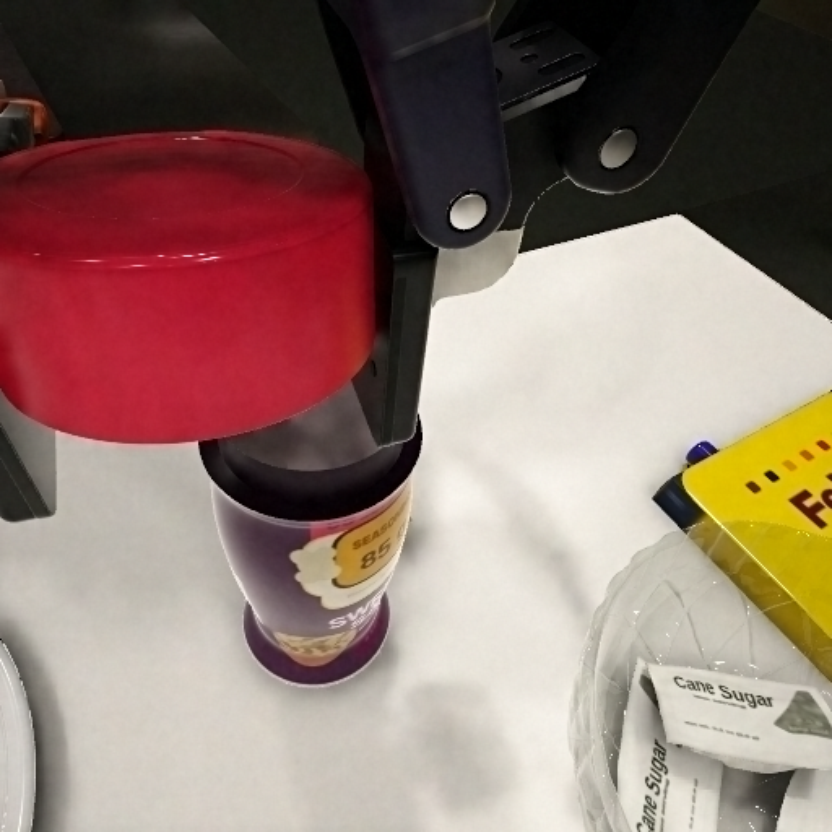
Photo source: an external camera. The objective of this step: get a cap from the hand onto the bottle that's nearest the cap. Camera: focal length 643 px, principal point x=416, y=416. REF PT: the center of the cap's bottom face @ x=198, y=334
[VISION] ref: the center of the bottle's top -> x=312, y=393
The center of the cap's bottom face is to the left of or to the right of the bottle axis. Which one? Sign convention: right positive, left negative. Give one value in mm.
-18
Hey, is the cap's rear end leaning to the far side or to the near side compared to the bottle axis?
Far side
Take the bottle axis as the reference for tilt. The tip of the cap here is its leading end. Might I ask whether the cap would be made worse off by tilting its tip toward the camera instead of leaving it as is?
Yes
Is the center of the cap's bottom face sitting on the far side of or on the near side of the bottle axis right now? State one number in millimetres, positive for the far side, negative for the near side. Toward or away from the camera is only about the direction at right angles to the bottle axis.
-25
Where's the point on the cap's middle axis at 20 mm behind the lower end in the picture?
x=171, y=190
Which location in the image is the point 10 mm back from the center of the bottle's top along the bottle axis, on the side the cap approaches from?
x=311, y=358
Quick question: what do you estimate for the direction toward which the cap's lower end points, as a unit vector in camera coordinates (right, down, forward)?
[-0.04, 0.80, 0.60]
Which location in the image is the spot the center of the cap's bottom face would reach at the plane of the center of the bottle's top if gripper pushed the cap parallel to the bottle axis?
x=229, y=495
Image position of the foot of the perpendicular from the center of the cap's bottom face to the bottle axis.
x=308, y=234
